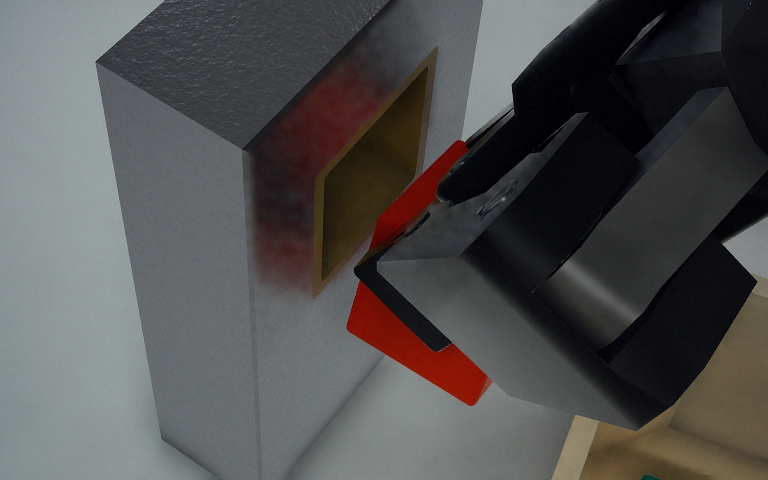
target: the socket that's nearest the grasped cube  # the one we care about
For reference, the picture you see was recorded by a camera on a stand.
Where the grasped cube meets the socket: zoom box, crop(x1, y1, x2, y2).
crop(210, 0, 660, 450)
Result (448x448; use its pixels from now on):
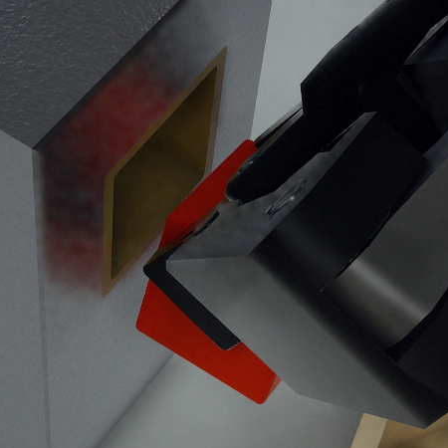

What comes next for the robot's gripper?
Swing the grasped cube's rear end 2° toward the camera, pivoting on its leading end. Twist it 14° counterclockwise, as seen from its rear end. Move the grasped cube 6.5 mm up in the image and 15.3 mm toward the camera. Then guide it straight in.

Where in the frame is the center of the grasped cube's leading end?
(189, 232)

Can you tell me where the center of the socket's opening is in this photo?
(162, 175)

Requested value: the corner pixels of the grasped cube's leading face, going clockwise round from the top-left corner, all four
(166, 214), (247, 135), (209, 248), (131, 329)

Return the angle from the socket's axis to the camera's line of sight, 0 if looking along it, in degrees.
71°

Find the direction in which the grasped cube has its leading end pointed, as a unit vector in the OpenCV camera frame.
[-0.83, -0.50, 0.25]

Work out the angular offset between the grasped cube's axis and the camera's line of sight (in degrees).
76°

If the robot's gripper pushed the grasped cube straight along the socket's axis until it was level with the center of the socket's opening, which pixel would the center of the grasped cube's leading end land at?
(167, 219)
